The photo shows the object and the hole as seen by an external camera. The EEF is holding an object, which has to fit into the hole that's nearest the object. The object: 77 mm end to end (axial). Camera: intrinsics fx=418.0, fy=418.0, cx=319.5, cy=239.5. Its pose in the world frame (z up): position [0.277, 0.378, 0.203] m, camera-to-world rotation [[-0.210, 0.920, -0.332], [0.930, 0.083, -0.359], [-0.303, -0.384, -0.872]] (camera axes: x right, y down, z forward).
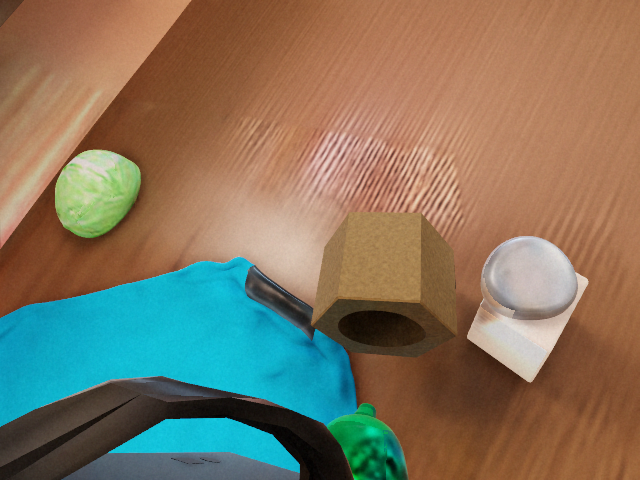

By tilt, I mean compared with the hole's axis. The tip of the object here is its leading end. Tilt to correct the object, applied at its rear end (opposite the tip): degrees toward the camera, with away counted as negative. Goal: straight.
3°
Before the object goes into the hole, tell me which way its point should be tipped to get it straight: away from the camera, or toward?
Away
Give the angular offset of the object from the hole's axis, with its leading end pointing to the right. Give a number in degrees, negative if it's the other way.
3
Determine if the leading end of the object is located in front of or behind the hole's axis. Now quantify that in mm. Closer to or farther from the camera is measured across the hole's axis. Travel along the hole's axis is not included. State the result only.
4.3 mm in front
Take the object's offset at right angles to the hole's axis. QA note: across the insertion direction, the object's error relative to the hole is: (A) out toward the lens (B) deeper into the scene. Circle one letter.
A
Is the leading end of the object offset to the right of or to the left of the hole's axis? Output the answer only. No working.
left
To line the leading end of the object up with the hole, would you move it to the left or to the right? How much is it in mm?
2.5 mm right
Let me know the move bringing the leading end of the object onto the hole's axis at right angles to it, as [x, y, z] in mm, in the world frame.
[0.9, 1.8, -4.6]
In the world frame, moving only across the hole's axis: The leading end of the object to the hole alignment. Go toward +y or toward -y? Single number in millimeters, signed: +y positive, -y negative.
1.8
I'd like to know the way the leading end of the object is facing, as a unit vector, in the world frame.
[-0.97, -0.08, -0.21]
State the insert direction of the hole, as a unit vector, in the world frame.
[-0.96, -0.14, -0.25]
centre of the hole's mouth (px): [381, 331]
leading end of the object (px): [367, 404]
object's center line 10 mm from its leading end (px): [363, 440]
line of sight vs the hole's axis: 65°
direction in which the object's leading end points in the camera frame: [0.19, -0.82, 0.54]
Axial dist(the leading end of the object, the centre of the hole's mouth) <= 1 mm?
no
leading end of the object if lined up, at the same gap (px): [375, 409]
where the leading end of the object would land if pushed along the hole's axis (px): [374, 324]
